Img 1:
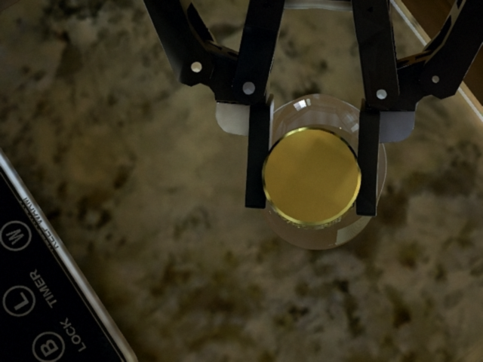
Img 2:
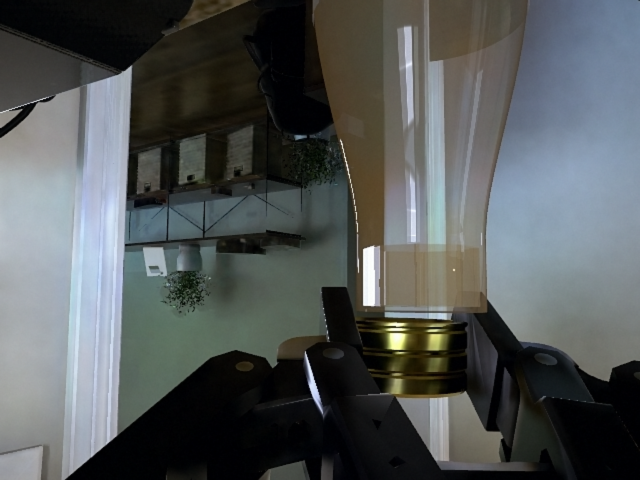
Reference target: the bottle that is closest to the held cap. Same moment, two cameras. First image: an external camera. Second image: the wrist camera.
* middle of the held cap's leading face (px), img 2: [403, 319]
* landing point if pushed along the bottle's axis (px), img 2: [403, 309]
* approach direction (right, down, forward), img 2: [0.01, -1.00, 0.10]
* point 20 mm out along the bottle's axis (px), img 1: [317, 130]
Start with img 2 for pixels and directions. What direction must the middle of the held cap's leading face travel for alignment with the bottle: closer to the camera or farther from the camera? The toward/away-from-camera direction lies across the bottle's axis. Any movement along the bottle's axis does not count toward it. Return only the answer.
closer
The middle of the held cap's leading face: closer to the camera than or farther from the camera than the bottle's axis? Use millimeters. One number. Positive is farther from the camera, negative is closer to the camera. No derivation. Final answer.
+15.6
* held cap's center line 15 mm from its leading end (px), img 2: [403, 374]
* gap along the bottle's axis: 2.8 mm
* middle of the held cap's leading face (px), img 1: [312, 181]
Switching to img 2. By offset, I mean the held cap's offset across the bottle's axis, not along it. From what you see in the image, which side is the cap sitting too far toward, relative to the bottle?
The left
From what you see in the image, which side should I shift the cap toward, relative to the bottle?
The right
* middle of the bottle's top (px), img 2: [420, 311]
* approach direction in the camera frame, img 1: [0.04, 0.11, 0.99]
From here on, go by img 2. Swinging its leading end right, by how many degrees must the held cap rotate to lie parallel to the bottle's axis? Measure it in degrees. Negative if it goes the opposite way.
-0.9
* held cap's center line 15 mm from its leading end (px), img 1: [311, 176]
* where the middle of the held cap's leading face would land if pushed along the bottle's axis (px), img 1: [312, 182]
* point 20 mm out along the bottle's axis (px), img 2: [421, 392]
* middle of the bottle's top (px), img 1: [317, 138]
